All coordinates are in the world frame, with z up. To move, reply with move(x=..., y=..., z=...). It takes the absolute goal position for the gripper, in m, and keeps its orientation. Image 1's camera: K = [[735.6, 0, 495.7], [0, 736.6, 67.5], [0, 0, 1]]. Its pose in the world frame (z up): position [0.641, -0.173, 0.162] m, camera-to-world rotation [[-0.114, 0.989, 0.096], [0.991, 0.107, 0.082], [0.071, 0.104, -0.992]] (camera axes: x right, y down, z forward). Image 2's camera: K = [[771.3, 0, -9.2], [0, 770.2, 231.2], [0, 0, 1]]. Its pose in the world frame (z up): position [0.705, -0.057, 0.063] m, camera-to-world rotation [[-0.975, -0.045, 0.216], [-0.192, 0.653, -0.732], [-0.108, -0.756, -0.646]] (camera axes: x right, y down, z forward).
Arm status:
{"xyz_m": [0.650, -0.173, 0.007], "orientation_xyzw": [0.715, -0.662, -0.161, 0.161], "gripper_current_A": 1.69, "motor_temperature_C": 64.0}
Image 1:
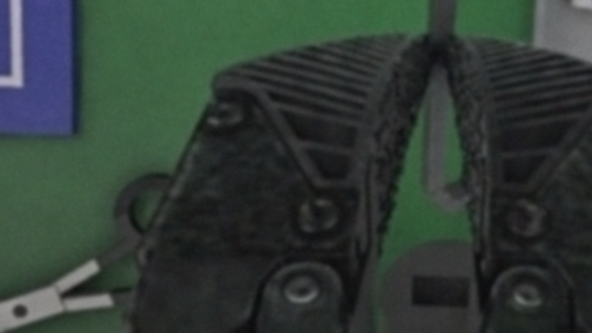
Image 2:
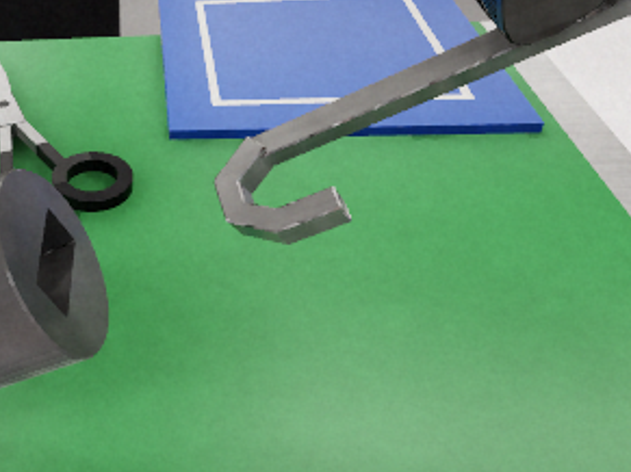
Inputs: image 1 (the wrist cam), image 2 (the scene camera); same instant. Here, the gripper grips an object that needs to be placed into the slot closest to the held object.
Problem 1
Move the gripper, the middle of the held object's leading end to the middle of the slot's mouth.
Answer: move(x=0.680, y=-0.172, z=-0.006)
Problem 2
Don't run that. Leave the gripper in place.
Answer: move(x=0.650, y=-0.173, z=0.007)
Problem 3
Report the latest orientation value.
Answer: [0.715, -0.662, -0.161, 0.161]
